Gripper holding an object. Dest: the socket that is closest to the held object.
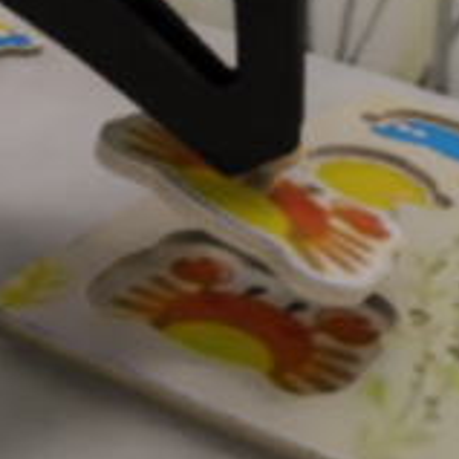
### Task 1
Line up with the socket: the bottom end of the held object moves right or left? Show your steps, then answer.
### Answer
Bottom at [253, 200], socket at [246, 299]
Gap along the axis ≈ 21.4 mm
Pushed straight in, it lands at [237, 298]
Its miss has a component of 9.1 px left
Scale that way ≈ 4.93 px/mm
Offset = 9.1 / 4.93 = 1.8 mm
Answer: right

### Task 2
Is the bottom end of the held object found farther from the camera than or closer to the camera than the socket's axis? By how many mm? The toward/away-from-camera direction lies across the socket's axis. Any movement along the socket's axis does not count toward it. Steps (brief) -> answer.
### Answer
Bottom at [253, 200], socket at [246, 299]
Gap along the axis ≈ 21.4 mm
Pushed straight in, it lands at [237, 298]
Its miss has a component of 0.7 px closer to the camera
Scale that way ≈ 2.54 px/mm
Offset = 0.7 / 2.54 = 0.3 mm
Answer: closer, 0.3 mm

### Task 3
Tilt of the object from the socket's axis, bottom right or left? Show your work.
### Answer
Bottom at [253, 200]
10 mm back along its center line: [276, 155]
If it were straight, that would be at [263, 151]
The difference has a component of 13.8 px right
At about 5.45 px/mm, that's 13.8 / 5.45 = 2.5 mm
Its top leans asin(2.5 / 10) = 14° that way, so its bottom points left
Answer: left

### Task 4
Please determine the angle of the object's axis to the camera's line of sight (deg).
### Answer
67 degrees

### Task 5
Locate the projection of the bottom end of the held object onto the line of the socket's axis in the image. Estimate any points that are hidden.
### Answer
[263, 201]
